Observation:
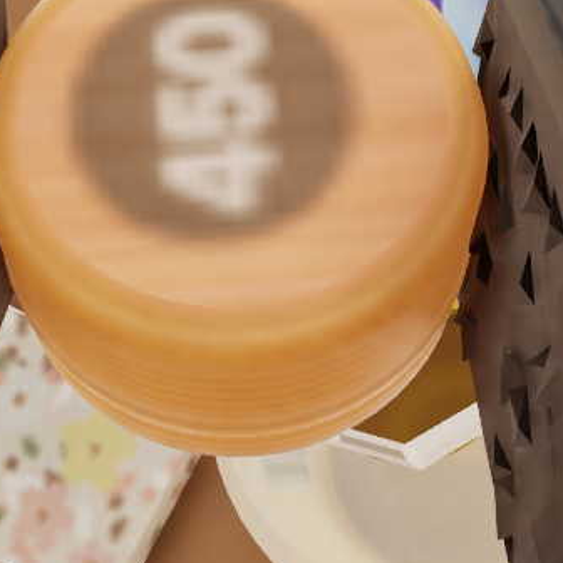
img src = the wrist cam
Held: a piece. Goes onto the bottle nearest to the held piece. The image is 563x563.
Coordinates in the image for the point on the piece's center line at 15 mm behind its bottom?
x=233, y=138
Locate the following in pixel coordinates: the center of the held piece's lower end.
x=239, y=241
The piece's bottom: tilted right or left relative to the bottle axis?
left
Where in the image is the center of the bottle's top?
x=387, y=324
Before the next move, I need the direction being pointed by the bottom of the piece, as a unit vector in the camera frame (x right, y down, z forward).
[0.02, 0.49, 0.87]
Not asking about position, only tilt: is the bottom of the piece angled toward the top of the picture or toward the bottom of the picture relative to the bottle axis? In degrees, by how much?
down, 11°
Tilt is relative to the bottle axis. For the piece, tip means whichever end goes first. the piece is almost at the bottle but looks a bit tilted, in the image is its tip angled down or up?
its tip is angled down.
